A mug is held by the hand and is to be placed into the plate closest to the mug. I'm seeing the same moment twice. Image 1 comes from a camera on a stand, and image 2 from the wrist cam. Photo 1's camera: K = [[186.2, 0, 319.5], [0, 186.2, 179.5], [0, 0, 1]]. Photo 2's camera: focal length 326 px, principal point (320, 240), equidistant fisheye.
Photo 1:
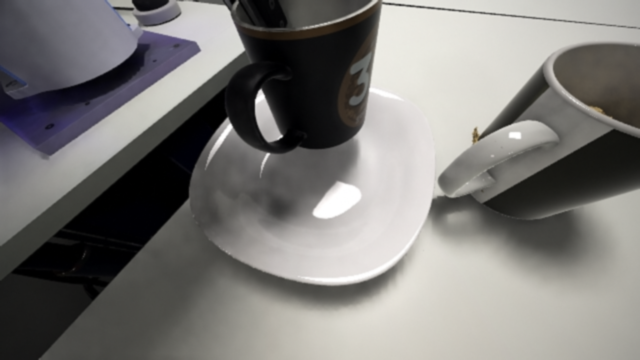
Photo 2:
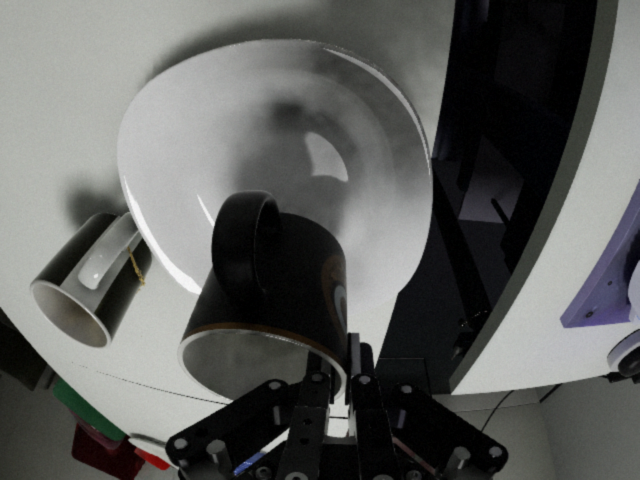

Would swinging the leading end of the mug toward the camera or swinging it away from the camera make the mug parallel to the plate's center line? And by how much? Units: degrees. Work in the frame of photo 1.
Away, 1°

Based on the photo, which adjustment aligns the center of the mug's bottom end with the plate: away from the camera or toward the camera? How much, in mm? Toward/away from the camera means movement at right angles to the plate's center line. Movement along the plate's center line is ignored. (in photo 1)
Toward, 35.3 mm

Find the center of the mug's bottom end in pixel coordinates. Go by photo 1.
(320, 116)

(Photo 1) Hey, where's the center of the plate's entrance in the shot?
(316, 147)

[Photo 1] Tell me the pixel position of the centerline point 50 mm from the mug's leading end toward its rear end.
(313, 63)

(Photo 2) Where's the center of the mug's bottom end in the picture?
(283, 263)

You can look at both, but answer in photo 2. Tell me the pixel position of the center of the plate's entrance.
(261, 218)

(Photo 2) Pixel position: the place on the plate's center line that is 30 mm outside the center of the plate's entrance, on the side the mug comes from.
(250, 248)

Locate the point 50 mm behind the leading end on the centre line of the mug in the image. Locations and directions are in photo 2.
(271, 320)

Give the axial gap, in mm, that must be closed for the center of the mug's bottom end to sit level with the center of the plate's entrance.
4.1 mm

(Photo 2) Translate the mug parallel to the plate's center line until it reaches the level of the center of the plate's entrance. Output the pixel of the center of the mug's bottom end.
(284, 259)

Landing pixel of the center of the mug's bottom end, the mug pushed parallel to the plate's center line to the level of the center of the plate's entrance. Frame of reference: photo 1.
(320, 119)

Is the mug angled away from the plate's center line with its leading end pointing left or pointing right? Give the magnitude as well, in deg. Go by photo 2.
Left, 1°
